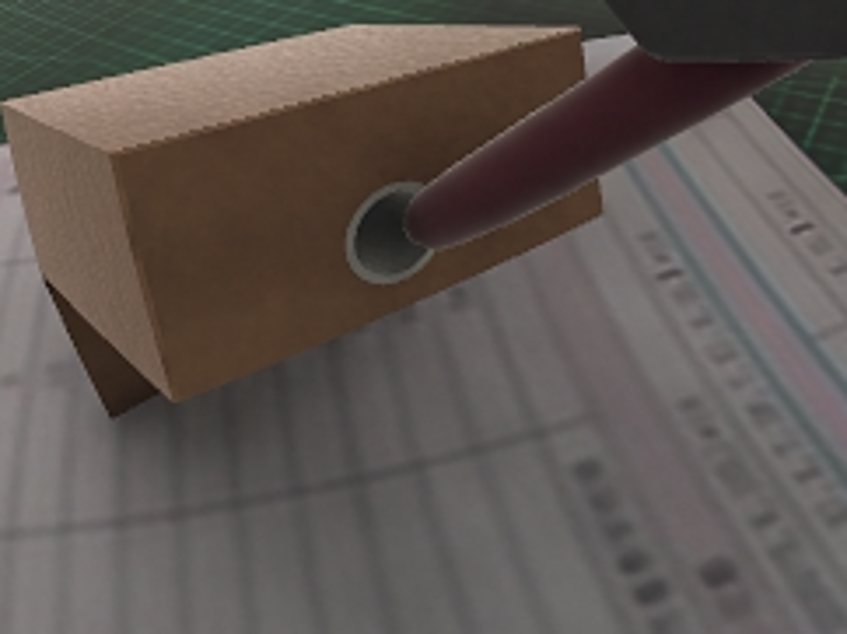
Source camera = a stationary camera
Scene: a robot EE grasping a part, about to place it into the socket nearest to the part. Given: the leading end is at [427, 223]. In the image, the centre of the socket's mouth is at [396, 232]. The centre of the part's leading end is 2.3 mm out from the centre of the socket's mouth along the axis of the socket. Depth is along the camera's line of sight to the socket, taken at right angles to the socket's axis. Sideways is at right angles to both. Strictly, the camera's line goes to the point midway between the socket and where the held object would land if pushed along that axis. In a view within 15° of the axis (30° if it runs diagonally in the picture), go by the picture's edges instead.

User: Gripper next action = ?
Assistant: Tilt the part's rear end 19 degrees down in the image and 19 degrees farther from the camera, pivoting on its leading end. Move the part 1.8 mm down in the image and 1.8 mm closer to the camera. Then guide it straight in.
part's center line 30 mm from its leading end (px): [584, 132]
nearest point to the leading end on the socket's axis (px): [409, 236]
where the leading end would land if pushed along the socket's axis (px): [414, 220]
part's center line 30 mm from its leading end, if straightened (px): [657, 282]
